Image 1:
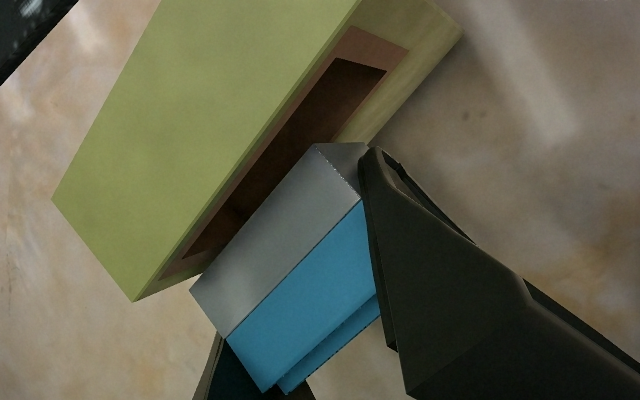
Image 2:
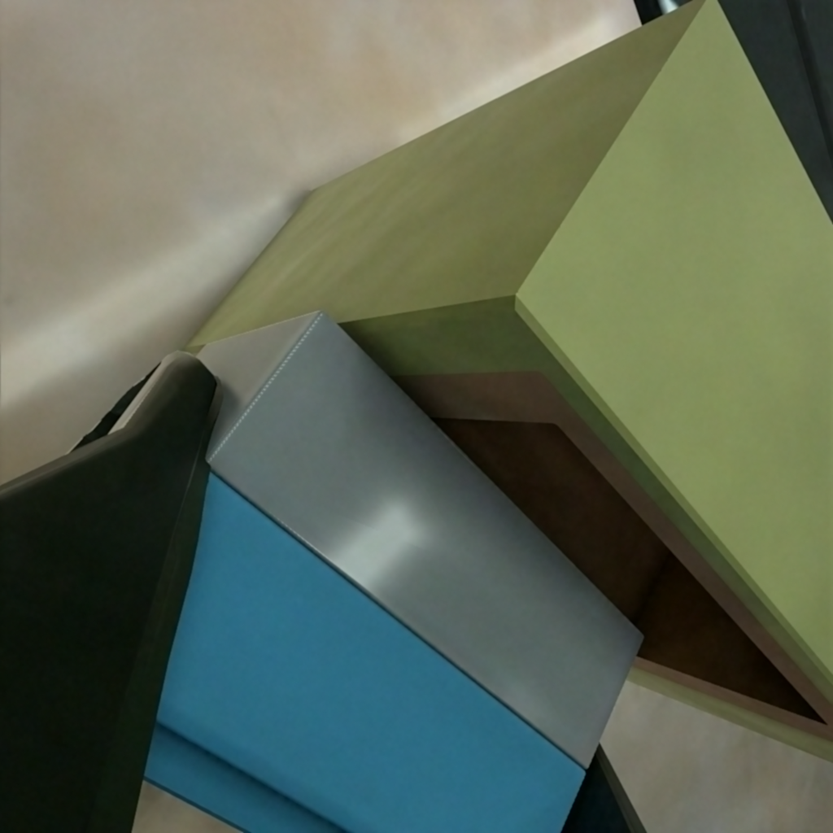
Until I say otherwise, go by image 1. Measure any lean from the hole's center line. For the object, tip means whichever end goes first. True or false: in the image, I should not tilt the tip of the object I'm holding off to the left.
False

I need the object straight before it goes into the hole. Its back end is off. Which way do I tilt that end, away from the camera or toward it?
Away from the camera.

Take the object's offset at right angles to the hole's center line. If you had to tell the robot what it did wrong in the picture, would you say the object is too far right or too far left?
I'd say it's too far left.

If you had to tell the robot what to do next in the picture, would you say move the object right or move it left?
I'd say move it right.

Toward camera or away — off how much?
21.7 mm away from the camera.

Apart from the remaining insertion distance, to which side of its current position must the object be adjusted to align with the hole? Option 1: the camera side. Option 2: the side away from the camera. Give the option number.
1
